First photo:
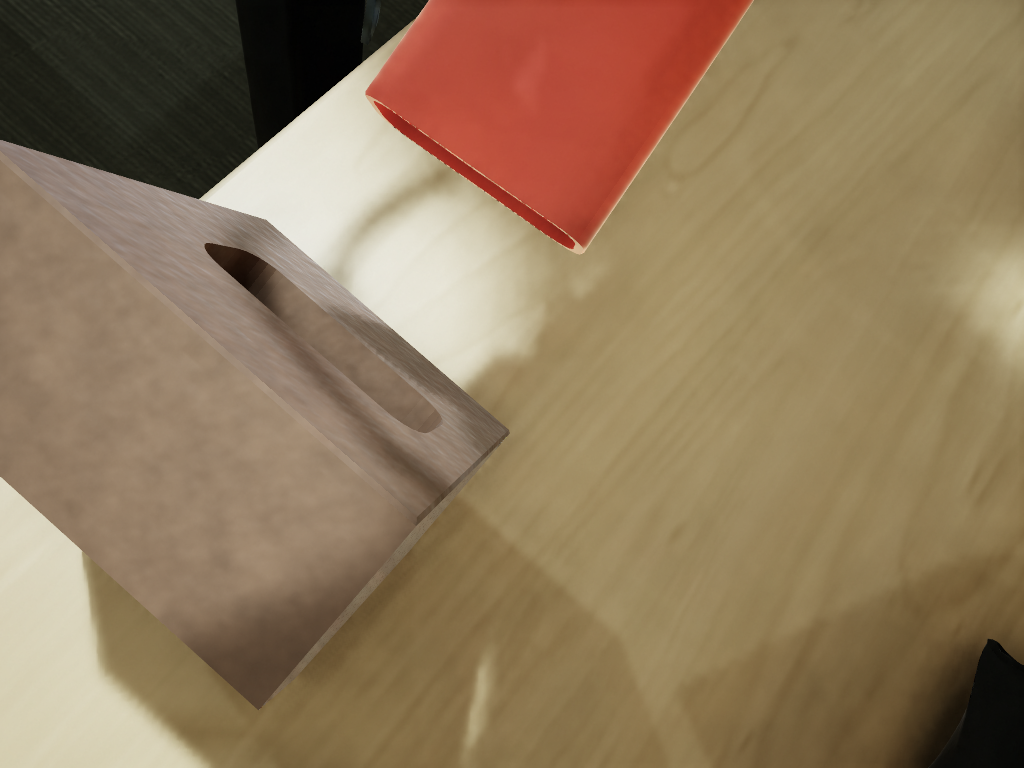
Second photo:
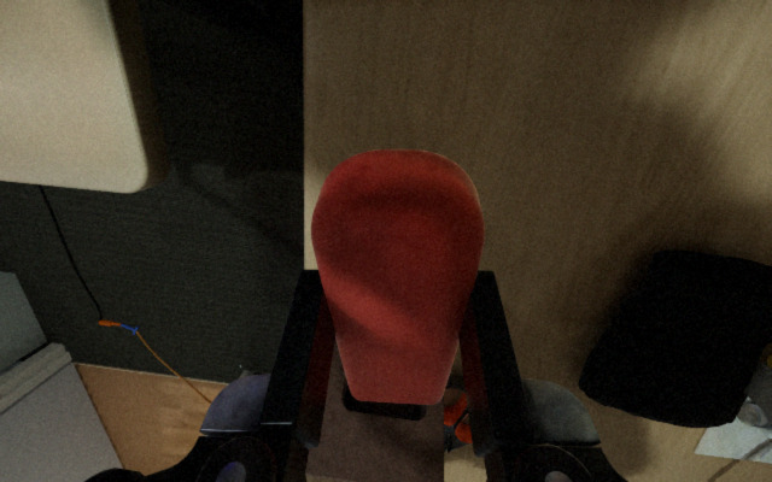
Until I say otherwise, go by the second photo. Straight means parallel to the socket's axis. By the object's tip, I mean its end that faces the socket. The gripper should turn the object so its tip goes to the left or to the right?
So the tip goes to the left.
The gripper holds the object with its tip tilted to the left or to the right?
The tip is tilted to the right.
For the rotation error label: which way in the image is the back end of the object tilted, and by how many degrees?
Left, 5°
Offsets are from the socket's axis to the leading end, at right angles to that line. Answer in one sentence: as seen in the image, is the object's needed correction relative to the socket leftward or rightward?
Its needed correction is leftward.
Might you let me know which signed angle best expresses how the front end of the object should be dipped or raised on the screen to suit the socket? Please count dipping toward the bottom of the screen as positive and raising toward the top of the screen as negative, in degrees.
-6°
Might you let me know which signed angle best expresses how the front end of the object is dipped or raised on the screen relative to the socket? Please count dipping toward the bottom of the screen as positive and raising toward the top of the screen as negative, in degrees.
+6°
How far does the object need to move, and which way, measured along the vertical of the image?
2.5 mm toward the top
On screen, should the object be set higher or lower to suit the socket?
higher
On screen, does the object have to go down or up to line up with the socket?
Up
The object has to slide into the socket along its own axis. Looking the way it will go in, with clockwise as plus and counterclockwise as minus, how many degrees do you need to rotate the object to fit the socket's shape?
+4°
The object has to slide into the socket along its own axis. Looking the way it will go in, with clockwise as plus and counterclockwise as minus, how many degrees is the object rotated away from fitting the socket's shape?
-4°
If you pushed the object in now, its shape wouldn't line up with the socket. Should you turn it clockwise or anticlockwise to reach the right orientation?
Turn it clockwise.
